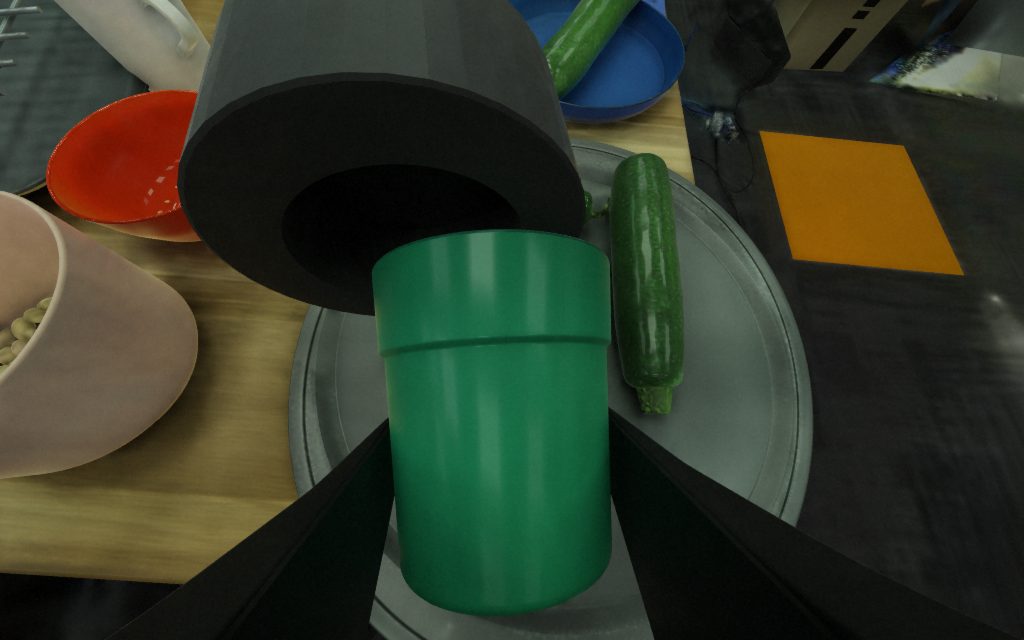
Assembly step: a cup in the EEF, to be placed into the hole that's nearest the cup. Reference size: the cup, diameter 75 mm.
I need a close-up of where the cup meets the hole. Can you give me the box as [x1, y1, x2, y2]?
[180, 10, 810, 640]
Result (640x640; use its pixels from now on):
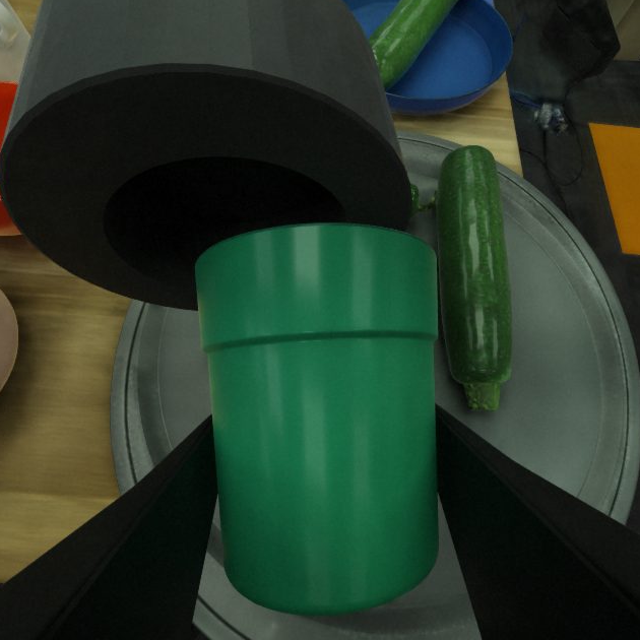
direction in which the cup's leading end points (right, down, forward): [-0.06, -0.98, 0.18]
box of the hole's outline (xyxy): [103, 156, 349, 294]
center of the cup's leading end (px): (318, 272)
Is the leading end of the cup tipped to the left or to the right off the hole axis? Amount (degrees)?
4 degrees right
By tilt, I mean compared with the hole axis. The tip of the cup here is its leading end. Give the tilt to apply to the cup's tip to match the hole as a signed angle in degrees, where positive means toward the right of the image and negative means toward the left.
-4°
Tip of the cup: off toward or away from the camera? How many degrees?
Toward, 11°
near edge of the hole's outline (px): (213, 156)
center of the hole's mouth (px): (238, 246)
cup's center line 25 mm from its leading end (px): (322, 348)
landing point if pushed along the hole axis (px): (313, 238)
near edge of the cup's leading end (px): (329, 220)
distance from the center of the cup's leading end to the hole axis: 25.3 mm
